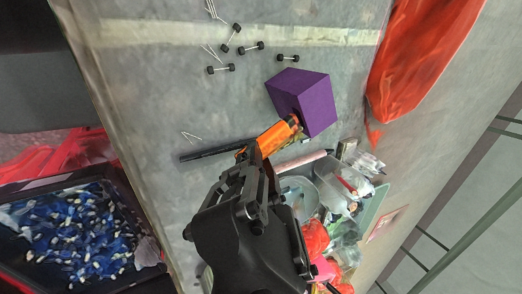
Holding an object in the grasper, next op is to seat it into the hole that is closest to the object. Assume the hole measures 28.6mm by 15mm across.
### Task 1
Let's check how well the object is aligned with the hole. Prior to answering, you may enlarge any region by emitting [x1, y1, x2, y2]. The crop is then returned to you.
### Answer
[220, 60, 320, 160]
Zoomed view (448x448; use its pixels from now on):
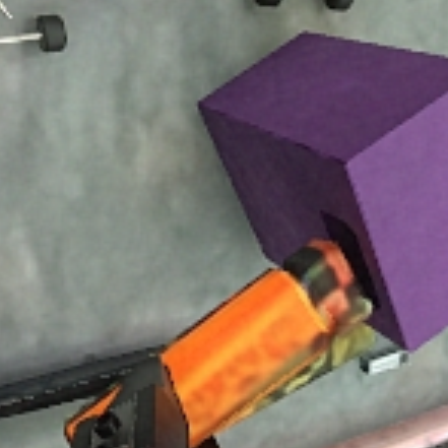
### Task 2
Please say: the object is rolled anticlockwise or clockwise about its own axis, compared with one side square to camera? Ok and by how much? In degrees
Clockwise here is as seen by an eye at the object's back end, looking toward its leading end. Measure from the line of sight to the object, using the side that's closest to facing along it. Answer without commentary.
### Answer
Clockwise, 20 deg
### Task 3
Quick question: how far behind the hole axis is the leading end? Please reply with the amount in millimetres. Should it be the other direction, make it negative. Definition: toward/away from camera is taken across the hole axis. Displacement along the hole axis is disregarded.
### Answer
-0.7
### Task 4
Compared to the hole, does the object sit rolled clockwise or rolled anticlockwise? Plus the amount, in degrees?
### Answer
Anticlockwise, 18 deg
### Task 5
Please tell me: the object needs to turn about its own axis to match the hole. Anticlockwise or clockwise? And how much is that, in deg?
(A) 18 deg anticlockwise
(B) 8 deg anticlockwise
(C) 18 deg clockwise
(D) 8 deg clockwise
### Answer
C
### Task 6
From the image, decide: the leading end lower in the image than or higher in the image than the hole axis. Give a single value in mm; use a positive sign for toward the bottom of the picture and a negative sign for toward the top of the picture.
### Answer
1.8
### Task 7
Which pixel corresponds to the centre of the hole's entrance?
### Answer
(351, 262)
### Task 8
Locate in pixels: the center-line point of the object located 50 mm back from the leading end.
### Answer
(191, 390)
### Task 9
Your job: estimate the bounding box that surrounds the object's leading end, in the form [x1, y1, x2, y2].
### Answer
[320, 236, 374, 308]
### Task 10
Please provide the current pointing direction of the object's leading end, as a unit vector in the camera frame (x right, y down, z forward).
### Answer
[0.80, -0.60, 0.04]
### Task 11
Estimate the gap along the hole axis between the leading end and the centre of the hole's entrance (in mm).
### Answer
2.5 mm
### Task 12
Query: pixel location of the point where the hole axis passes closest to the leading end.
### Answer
(343, 267)
